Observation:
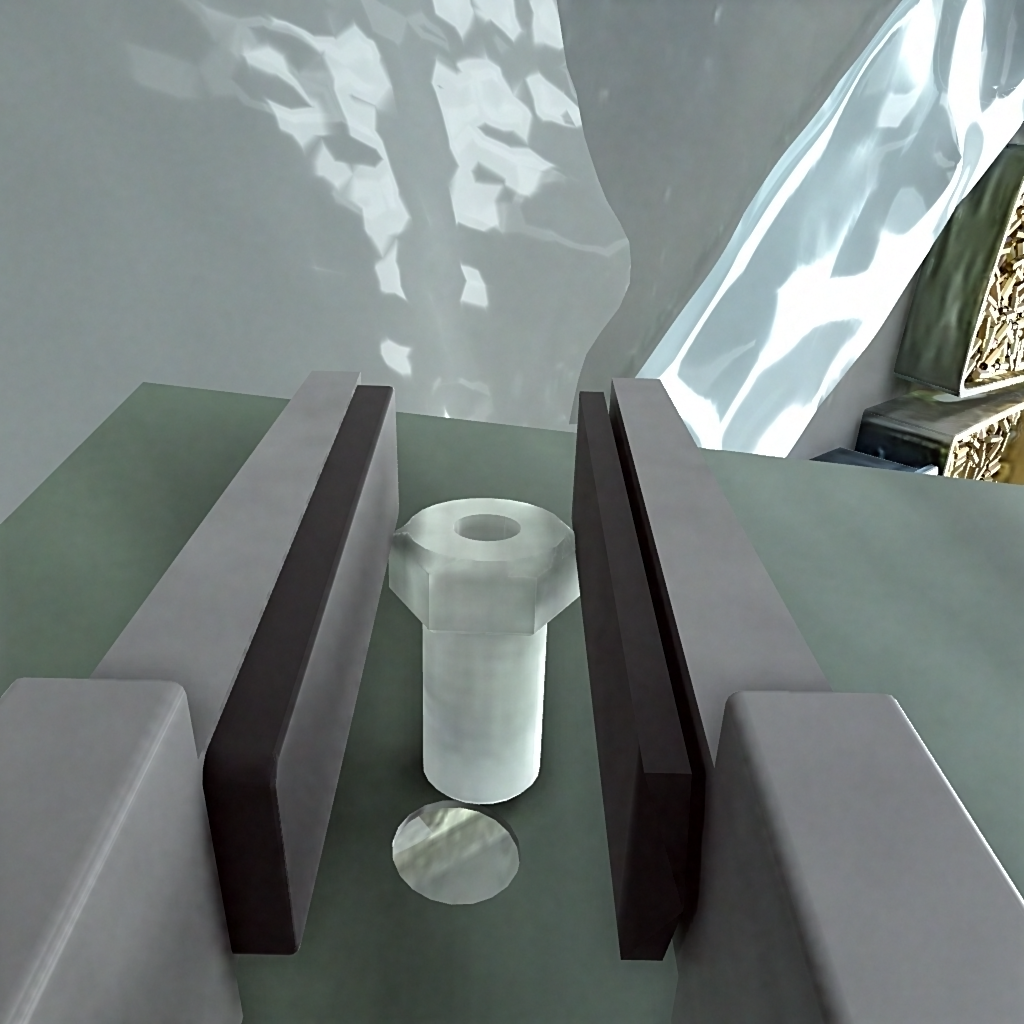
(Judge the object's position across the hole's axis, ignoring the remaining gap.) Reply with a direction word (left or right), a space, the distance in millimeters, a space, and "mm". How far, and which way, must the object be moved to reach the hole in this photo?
left 1.3 mm
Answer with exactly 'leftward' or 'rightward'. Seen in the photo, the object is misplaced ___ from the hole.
rightward
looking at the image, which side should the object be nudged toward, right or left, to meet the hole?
left
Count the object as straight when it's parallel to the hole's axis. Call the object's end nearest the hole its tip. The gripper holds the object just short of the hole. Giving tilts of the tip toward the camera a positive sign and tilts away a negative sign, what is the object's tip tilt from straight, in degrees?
+7°
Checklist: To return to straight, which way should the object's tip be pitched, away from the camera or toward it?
The tip should be pitched 7° away from the camera.
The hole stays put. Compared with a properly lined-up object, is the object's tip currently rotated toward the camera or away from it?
The tip is rotated 7° toward the camera.
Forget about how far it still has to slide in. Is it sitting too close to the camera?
No
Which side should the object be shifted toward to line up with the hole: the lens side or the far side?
the lens side
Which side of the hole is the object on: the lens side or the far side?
the far side
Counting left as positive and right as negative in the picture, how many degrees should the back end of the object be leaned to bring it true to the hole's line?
-5°
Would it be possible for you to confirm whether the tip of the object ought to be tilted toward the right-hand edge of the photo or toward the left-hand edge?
It ought to be tilted toward the left-hand edge.
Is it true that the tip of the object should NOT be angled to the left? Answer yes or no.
no
